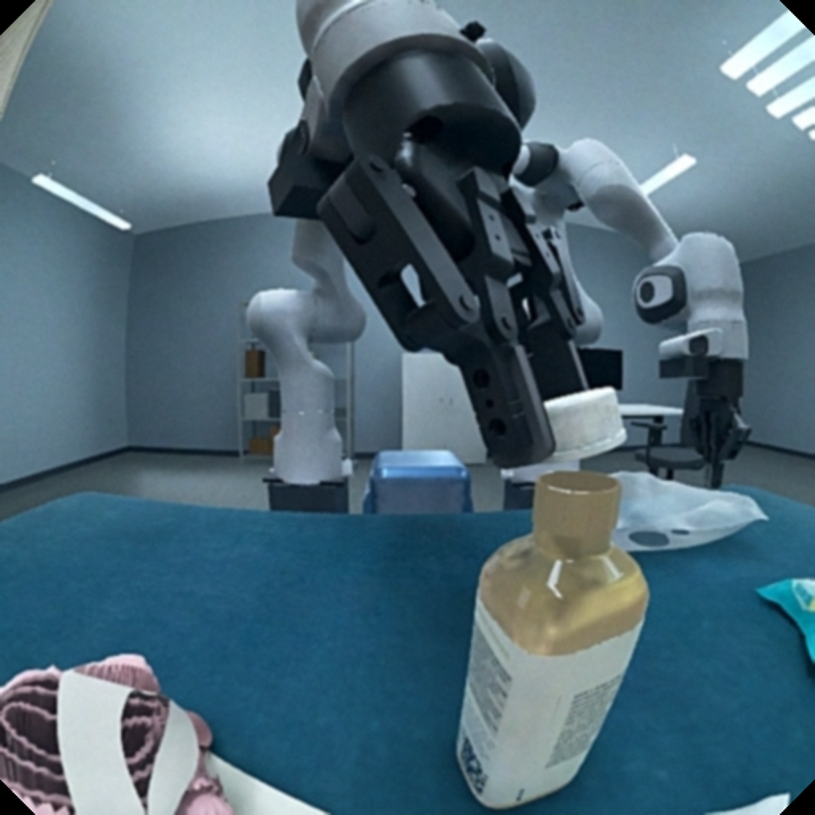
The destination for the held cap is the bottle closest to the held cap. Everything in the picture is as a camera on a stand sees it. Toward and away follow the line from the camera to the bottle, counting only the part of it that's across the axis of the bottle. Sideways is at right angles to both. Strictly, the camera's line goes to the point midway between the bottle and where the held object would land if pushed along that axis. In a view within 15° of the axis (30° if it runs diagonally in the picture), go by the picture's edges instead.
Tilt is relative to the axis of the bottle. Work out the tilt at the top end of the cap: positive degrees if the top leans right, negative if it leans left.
-16°

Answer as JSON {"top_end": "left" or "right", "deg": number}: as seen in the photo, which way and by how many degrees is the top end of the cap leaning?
{"top_end": "left", "deg": 16}

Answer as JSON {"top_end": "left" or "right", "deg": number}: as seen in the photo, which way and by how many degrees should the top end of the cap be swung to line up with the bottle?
{"top_end": "right", "deg": 16}

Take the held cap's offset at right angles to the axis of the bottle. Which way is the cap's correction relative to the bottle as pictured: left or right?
Right

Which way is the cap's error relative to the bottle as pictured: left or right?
Left

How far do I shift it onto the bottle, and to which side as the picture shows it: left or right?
1.6 mm to the right
